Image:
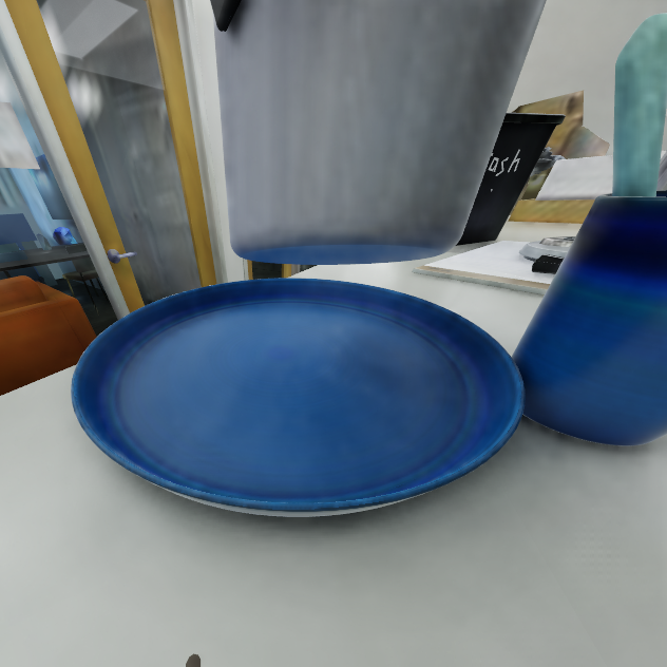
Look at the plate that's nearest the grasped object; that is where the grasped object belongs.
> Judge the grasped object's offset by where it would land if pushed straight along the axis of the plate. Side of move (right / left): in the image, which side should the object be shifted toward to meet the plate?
Left
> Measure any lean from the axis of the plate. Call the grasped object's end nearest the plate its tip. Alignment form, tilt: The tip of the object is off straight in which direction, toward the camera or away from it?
The tip is off straight by 15° toward the camera.
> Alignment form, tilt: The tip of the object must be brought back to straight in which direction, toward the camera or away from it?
The tip must be brought back 15° away from the camera.
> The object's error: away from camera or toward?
Away from the camera.
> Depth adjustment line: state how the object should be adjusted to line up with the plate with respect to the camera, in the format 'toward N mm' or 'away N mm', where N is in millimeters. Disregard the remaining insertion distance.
toward 8.5 mm
